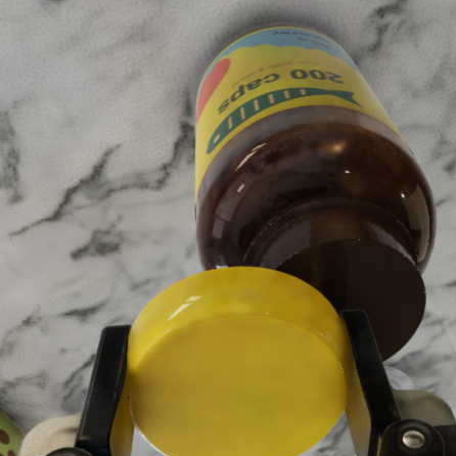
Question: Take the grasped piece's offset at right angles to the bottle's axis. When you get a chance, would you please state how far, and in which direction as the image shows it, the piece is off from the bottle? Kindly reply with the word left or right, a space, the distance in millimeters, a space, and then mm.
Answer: left 29.2 mm
